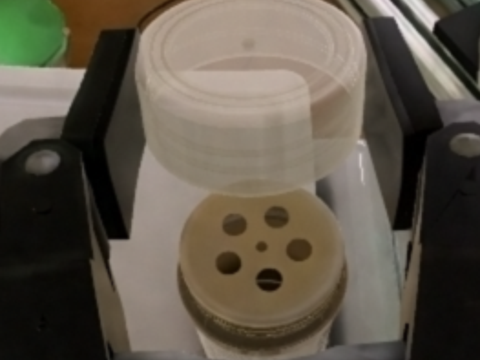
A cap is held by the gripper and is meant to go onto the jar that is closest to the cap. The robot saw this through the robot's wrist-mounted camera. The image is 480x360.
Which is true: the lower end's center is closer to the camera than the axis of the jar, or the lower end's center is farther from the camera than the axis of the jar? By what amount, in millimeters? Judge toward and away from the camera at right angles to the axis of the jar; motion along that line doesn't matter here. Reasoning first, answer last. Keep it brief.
Lower end at x=252, y=116, jar at x=261, y=246
Gap along the axis ≈ 38.3 mm
Pushed straight on, it lands at x=256, y=202
Its miss has a component of 43.3 px farther from the camera
Scale that way ≈ 3.61 px/mm
Offset = 43.3 / 3.61 = 12.0 mm
Answer: 12.0 mm farther
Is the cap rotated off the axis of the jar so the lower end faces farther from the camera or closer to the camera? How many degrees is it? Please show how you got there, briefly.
If it were straight, the cap would be seen about 35° from end-on
It's seen about 49° from end-on
Its back end leans 49 - 35 = 14° farther from the camera, so its lower end points closer to the camera
Answer: 14° closer
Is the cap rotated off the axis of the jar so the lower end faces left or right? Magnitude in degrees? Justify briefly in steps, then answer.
Lower end at x=252, y=116
10 mm back along its center line: x=250, y=77
If it were straight, that would be at x=251, y=86
The difference has a component of 0.4 px left
At about 5.25 px/mm, that's 0.4 / 5.25 = 0.1 mm
Its back end leans asin(0.1 / 10) = 1° that way, so its lower end points right
Answer: 1° right
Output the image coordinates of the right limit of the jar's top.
x=345, y=241
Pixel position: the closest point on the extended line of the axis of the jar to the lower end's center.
x=259, y=167
